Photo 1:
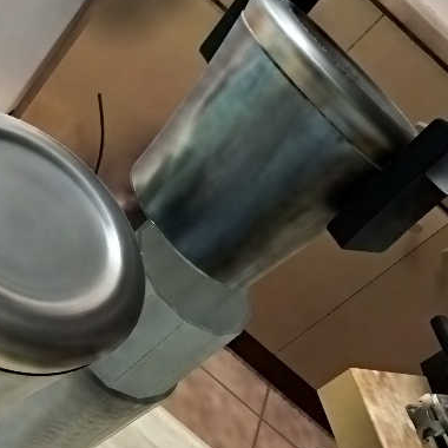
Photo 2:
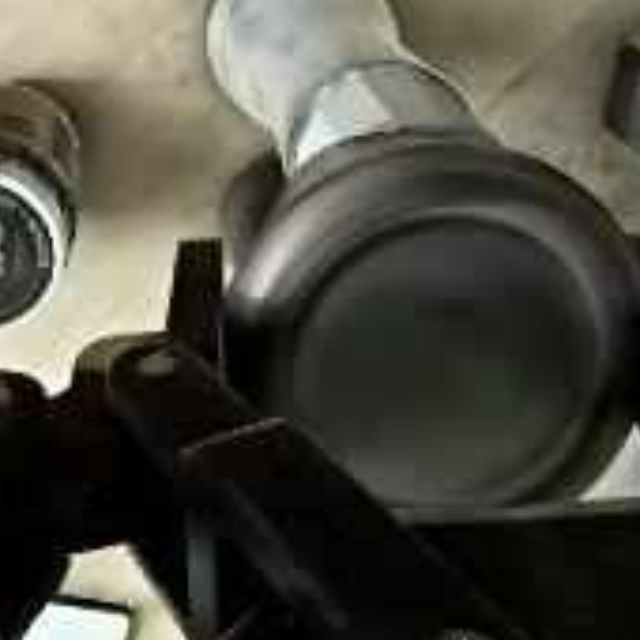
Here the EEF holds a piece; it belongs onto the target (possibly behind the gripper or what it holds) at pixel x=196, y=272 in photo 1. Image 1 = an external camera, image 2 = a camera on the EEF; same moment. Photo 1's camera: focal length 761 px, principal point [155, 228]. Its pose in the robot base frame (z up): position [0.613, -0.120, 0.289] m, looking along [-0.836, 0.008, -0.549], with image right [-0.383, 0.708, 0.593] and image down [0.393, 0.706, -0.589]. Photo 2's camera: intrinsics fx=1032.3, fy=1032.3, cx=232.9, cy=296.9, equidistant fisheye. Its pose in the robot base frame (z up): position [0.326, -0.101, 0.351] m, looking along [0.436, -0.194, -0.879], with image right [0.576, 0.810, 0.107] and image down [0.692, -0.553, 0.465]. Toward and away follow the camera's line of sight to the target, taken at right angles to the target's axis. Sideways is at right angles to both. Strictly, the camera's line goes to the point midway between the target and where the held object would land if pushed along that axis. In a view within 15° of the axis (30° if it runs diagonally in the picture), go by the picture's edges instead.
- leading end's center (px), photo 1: [192, 224]
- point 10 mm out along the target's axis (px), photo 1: [218, 252]
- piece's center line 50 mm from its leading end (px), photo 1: [321, 101]
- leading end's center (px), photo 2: [384, 253]
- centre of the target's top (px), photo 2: [429, 221]
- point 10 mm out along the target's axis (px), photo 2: [443, 242]
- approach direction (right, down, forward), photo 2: [-0.11, -0.46, 0.88]
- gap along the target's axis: 8.2 mm
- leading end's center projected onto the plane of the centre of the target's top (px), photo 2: [375, 236]
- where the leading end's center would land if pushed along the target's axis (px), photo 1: [175, 240]
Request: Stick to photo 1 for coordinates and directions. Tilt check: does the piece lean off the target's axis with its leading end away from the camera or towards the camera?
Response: towards
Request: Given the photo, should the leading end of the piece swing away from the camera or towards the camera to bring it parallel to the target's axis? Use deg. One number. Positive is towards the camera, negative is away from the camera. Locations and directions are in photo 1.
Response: -11
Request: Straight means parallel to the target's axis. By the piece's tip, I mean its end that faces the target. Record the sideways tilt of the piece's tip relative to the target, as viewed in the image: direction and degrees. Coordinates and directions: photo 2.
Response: Right, 6°
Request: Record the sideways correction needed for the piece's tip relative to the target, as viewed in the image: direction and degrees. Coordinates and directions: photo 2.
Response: Left, 6°
